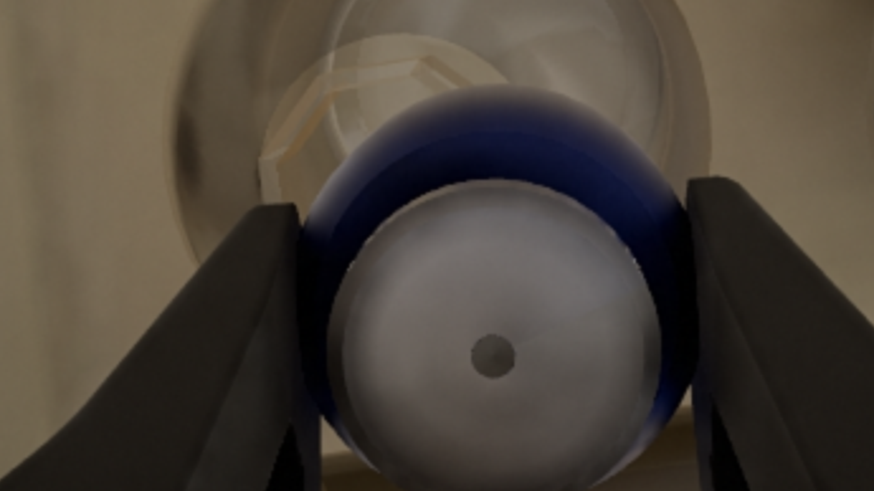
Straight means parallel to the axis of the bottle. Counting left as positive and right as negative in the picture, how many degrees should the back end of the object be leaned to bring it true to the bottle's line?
2°
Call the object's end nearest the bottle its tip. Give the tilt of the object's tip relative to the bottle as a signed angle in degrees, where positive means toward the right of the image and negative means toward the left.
-2°
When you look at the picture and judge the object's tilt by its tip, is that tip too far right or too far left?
The tip is too far left.
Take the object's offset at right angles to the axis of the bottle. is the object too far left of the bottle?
no
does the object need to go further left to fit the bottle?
yes
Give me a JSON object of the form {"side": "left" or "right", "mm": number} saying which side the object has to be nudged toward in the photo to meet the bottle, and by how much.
{"side": "left", "mm": 9.3}
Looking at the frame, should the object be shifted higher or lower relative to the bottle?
Higher
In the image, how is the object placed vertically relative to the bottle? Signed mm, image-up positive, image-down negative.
-3.8 mm
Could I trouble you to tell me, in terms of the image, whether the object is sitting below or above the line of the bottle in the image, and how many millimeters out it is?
Below, 3.8 mm
